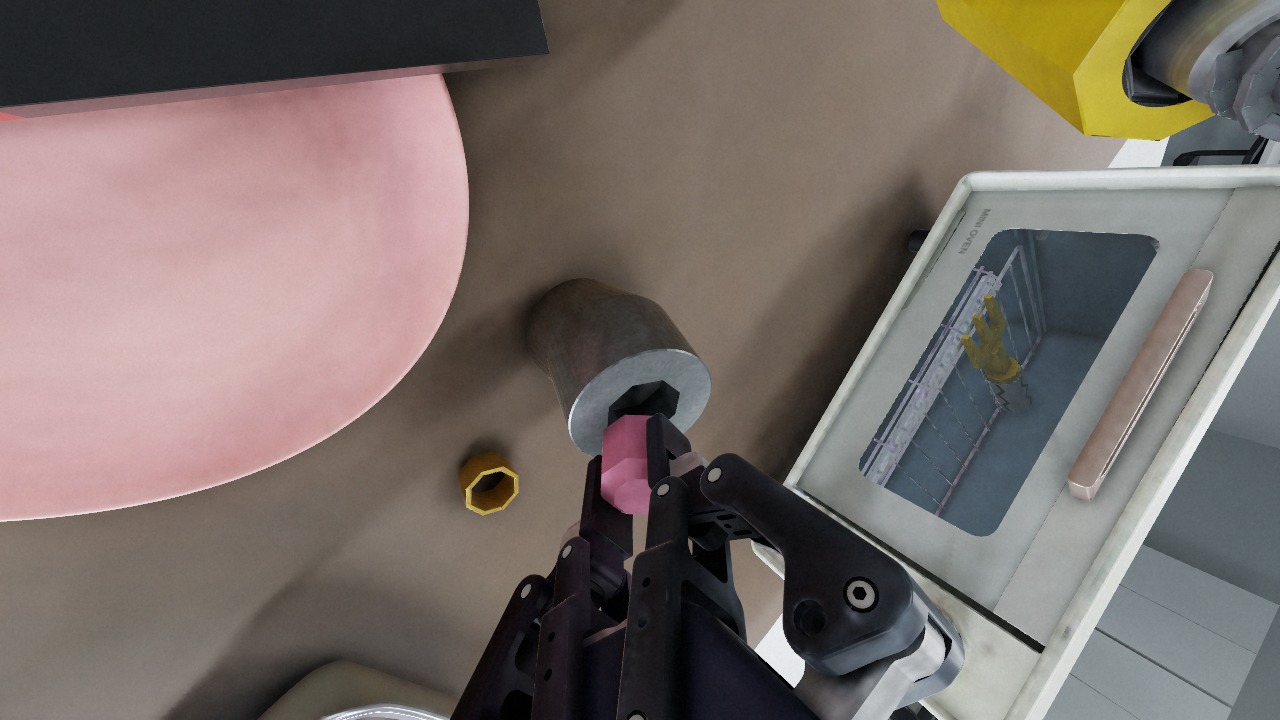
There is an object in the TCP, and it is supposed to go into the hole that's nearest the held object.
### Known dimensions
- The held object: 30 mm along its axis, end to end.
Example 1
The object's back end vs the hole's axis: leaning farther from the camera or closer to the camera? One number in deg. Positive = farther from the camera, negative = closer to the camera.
-16
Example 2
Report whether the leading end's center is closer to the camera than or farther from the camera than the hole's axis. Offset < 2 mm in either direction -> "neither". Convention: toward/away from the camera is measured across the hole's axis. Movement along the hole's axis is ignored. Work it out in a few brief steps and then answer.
Leading end at (636, 441), hole at (643, 410)
Gap along the axis ≈ 7.3 mm
Pushed straight in, it lands at (630, 428)
Its miss has a component of 9.9 px farther from the camera
Scale that way ≈ 1.44 px/mm
Offset = 9.9 / 1.44 = 6.9 mm
Answer: farther
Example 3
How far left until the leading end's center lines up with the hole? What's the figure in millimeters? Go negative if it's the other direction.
-8.6
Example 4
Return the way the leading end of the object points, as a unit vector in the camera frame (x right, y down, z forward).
[-0.05, -0.51, 0.86]
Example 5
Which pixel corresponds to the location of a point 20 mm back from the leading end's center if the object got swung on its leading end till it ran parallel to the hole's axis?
(654, 479)
